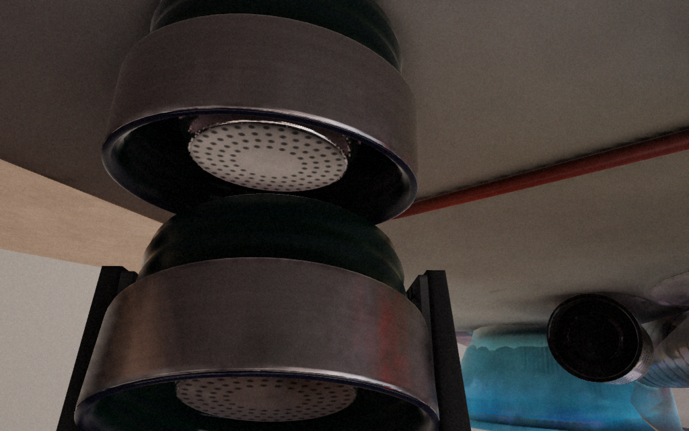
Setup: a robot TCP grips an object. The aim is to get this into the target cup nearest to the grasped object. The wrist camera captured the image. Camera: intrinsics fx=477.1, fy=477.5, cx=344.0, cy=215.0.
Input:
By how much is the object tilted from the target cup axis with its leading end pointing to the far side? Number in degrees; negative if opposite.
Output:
19

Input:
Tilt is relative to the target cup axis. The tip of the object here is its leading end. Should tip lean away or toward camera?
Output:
toward

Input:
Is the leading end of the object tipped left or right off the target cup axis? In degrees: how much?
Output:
0 degrees

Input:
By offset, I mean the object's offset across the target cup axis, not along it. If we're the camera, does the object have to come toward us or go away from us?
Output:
toward us

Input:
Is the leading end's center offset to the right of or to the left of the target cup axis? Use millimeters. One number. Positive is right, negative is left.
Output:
4.5

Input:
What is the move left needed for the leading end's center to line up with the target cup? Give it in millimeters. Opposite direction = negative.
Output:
4.5

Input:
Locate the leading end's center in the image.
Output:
(277, 271)

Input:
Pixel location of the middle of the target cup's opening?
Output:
(266, 190)

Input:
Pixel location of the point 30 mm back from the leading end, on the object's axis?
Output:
(267, 397)

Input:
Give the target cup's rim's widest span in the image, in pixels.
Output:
301 px

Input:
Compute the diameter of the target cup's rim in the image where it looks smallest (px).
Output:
111 px

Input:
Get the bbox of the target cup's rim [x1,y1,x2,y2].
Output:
[110, 115, 409, 232]

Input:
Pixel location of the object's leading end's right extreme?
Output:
(395, 280)

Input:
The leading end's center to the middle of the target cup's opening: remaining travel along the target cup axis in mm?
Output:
15.5 mm

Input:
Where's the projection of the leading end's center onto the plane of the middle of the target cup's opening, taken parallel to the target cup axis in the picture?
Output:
(283, 211)
